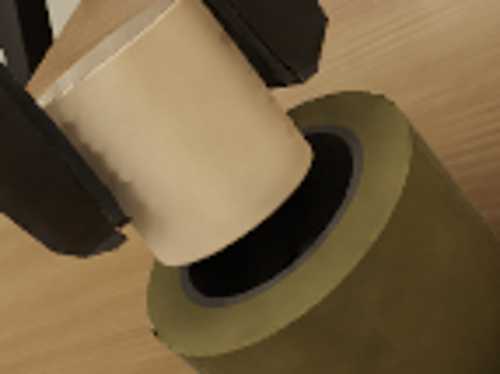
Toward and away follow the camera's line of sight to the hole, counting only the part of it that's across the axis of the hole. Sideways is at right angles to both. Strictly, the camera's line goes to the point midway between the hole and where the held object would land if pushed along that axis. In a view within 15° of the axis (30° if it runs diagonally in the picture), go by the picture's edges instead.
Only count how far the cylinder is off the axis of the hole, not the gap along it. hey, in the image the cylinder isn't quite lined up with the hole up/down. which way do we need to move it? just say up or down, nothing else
up
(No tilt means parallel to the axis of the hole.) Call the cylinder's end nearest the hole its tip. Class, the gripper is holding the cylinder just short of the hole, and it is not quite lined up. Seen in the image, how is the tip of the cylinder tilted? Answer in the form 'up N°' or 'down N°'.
down 8°
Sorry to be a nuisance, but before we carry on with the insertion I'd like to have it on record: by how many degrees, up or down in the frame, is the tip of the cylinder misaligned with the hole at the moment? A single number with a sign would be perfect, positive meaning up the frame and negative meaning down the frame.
-8°
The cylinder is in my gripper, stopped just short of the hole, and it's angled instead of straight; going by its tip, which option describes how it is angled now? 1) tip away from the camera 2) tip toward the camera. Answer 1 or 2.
2
